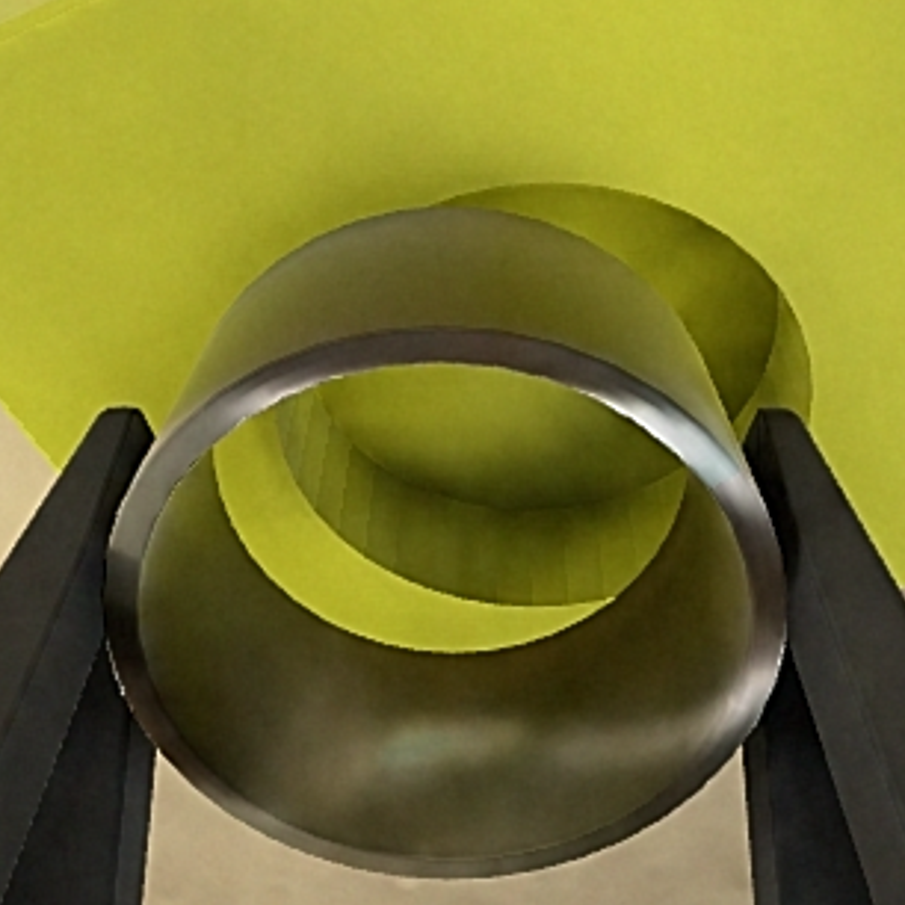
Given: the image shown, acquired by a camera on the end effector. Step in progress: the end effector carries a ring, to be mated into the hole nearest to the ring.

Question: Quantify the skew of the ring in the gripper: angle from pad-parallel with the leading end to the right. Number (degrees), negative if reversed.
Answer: 0

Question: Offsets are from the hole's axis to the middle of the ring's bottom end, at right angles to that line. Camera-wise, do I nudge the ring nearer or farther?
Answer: farther

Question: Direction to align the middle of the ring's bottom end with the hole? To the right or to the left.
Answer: right

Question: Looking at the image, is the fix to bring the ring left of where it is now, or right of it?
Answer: The fix is to bring it right.

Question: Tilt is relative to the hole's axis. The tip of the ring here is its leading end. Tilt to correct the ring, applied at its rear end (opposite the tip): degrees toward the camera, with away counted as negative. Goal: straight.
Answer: -11°

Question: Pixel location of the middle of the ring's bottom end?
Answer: (450, 463)

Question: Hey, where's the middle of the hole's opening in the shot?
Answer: (540, 424)

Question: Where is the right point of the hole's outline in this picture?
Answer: (809, 422)

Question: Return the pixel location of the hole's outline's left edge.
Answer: (276, 427)

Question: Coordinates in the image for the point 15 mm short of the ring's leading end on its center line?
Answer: (447, 543)

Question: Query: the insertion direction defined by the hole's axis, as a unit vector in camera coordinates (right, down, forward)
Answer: [0.02, -0.61, 0.79]

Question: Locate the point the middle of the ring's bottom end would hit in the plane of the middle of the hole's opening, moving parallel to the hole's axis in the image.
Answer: (452, 419)

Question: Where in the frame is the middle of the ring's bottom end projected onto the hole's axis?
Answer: (543, 468)
